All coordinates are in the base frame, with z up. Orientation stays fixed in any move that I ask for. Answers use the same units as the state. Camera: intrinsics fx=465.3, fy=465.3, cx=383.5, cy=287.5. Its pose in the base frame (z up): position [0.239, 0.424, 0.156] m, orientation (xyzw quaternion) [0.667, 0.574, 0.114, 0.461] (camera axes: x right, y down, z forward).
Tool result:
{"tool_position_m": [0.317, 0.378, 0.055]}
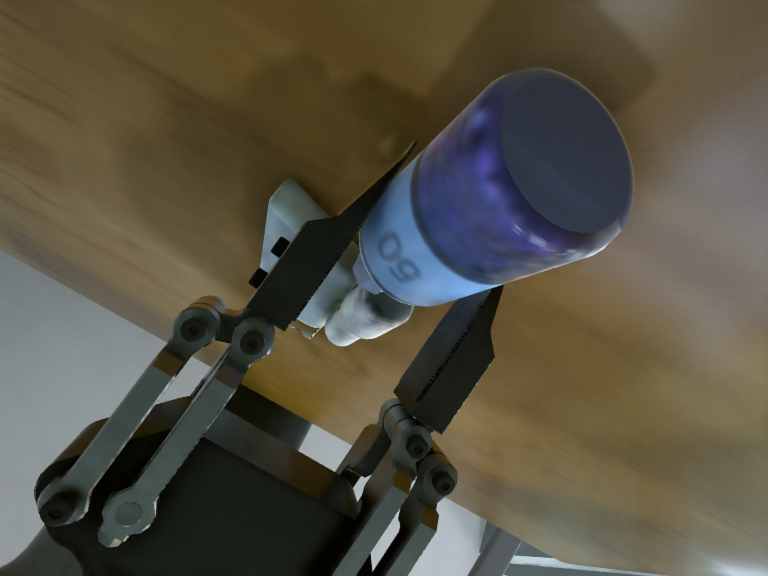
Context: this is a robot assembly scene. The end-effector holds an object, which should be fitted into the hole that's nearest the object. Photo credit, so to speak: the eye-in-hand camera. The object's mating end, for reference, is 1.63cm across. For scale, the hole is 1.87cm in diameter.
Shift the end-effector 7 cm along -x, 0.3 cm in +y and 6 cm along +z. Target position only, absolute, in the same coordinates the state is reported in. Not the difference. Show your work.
Now at [0.317, 0.378, 0.055]
Move by [-0.070, 0.003, 0.060]
x: 0.317 - 0.070 = 0.247
y: 0.378 + 0.003 = 0.381
z: 0.055 + 0.060 = 0.115
Answer: [0.247, 0.381, 0.115]
